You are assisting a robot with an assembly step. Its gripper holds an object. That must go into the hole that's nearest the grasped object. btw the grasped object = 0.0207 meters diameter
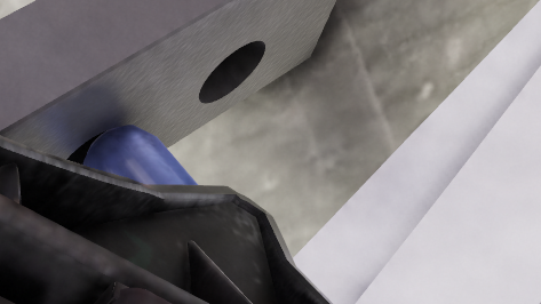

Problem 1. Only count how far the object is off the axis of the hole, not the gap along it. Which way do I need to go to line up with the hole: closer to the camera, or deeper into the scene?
Deeper into the scene.
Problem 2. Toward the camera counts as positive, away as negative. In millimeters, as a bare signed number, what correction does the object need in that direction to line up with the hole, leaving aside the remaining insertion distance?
-4.7
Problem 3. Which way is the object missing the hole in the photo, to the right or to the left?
It's missing it to the right.
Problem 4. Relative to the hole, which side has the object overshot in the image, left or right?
Right
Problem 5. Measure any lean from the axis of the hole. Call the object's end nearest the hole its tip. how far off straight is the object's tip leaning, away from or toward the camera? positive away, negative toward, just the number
+3°
